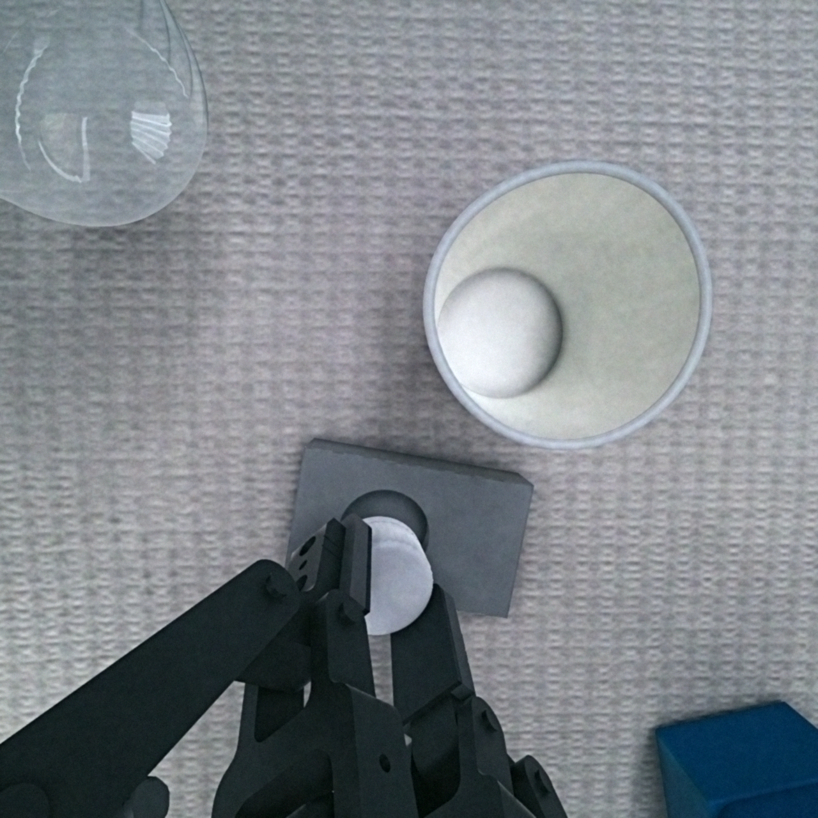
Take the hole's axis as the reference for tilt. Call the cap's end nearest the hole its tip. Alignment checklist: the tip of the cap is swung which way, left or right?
left
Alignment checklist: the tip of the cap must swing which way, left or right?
right
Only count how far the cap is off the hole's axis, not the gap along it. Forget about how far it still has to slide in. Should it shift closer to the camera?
Yes
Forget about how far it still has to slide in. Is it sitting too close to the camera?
No
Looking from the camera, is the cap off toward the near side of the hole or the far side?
Far side
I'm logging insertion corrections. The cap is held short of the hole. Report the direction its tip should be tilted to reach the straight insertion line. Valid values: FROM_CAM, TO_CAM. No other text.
FROM_CAM
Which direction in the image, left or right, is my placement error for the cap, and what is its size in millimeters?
Left, 2.5 mm
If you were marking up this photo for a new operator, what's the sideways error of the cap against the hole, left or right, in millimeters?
Left, 2.5 mm
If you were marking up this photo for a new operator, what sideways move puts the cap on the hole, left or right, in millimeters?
Right, 2.5 mm
